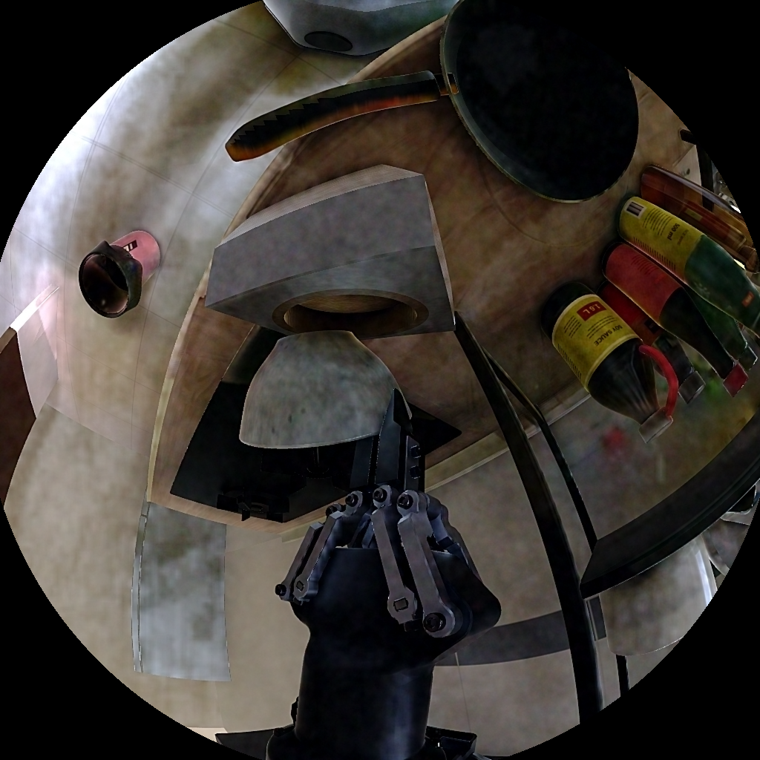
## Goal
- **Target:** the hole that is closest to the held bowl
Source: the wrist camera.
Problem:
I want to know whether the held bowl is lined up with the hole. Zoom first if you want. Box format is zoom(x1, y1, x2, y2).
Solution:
zoom(150, 140, 500, 490)
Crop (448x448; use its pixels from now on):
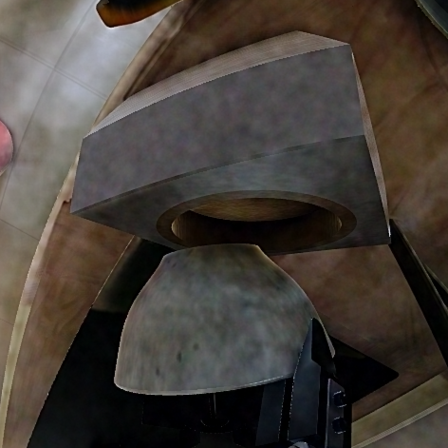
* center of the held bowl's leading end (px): (210, 253)
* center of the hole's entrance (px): (256, 230)
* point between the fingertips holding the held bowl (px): (312, 317)
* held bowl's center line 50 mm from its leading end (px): (222, 351)
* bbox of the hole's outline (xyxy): [171, 198, 340, 250]
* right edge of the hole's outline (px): (337, 231)
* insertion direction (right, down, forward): [-0.04, -1.00, 0.08]
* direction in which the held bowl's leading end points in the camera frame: [-0.12, -0.99, -0.03]
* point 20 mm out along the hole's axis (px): (257, 267)
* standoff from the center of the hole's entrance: 12.1 mm
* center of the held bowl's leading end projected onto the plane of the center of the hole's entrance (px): (211, 230)
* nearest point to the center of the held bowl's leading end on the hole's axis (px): (256, 252)
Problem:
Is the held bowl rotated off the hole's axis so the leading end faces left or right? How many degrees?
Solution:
left, 6°
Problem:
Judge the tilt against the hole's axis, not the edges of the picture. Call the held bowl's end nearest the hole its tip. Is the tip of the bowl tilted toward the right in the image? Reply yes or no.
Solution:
no
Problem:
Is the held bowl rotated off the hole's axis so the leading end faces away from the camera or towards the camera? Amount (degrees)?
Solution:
towards, 6°
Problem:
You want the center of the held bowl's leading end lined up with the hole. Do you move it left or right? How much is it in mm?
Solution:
right, 23.5 mm
